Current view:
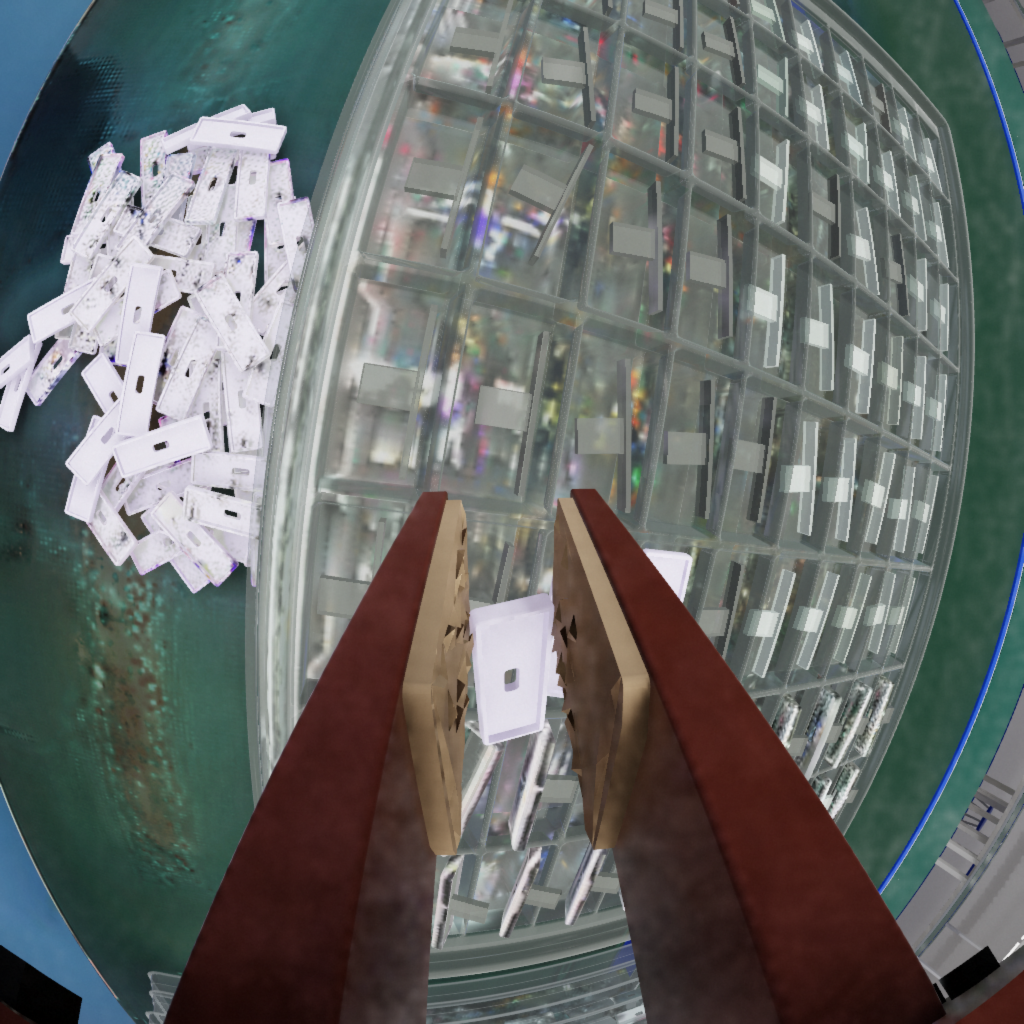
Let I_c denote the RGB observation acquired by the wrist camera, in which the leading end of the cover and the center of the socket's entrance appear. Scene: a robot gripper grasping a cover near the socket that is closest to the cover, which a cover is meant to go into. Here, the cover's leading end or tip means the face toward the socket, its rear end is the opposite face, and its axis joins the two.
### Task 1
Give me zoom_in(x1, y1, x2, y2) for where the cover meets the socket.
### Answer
zoom_in(330, 490, 800, 960)
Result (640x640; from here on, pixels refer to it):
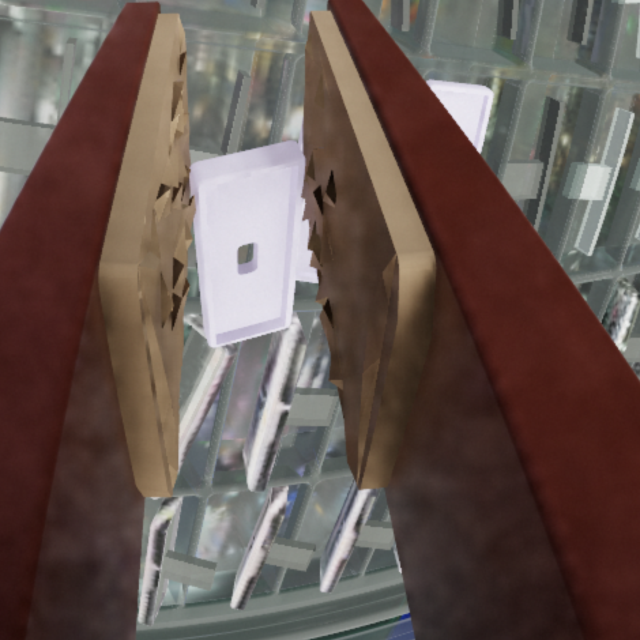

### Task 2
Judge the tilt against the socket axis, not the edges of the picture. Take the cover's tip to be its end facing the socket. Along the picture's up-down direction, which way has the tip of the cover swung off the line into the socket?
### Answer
Upward

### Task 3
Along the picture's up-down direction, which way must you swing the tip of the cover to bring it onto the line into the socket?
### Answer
Downward

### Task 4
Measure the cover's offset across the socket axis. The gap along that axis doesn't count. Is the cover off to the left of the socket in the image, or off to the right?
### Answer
It's off to the right.

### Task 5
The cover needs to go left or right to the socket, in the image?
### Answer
Left

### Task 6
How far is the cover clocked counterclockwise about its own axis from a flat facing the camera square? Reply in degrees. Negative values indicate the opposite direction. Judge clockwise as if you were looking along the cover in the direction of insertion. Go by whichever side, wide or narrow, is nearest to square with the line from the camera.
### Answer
-12

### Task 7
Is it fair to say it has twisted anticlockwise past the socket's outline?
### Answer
Yes

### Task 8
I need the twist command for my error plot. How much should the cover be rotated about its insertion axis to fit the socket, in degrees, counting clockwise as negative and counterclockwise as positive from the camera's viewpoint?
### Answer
-18°

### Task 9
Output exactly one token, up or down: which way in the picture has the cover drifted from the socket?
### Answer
down

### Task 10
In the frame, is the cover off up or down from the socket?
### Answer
down

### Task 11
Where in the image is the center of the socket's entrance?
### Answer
[195, 182]

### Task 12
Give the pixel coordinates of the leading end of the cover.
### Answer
[243, 249]

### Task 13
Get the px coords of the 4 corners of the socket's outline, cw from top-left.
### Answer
[143, 35], [287, 52], [240, 302], [109, 301]

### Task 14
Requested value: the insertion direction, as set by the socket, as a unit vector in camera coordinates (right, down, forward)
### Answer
[-0.31, -0.16, 0.94]

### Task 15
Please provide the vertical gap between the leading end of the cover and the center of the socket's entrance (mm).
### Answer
18.9

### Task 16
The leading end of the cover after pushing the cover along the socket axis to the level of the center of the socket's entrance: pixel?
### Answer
[203, 191]
